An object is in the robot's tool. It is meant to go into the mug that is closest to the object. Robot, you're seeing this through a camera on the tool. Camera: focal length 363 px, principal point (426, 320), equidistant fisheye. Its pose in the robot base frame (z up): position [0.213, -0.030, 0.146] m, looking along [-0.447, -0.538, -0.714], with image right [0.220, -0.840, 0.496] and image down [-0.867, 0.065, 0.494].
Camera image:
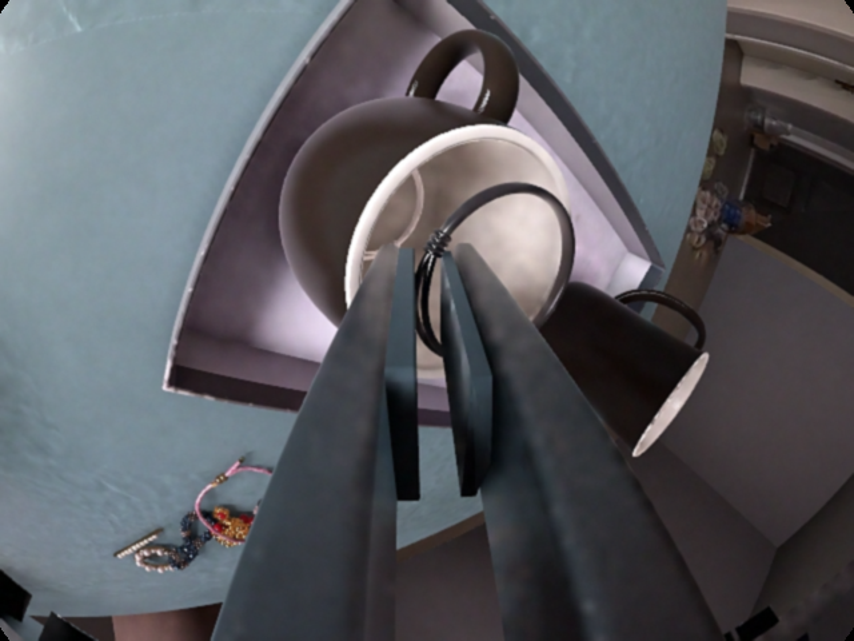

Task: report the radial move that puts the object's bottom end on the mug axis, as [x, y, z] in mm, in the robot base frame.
[-0.9, -3.1, 0.0]

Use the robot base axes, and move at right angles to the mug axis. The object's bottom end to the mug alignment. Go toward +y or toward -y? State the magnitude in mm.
-y, 3.1 mm

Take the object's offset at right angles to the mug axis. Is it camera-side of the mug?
Yes.

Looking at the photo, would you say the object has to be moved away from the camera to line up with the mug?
Yes

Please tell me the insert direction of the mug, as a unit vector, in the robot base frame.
[0.00, 0.00, -1.00]

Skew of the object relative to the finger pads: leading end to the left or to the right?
left

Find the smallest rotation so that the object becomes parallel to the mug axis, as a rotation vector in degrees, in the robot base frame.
[1, 0, 0]

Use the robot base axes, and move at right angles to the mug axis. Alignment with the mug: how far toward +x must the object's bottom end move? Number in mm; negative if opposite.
-0.9

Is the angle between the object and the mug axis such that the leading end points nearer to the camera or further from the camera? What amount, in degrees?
further, 1.0°
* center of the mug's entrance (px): (481, 267)
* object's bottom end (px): (496, 278)
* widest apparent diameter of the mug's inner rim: 248 px
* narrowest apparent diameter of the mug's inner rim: 183 px
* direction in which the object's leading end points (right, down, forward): [-0.48, -0.49, 0.72]
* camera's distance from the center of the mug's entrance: 9.4 cm

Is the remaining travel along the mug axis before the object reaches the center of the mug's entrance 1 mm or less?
no
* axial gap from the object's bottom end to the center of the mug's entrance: 9.1 mm
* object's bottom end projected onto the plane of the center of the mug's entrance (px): (473, 263)
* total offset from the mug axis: 3.2 mm
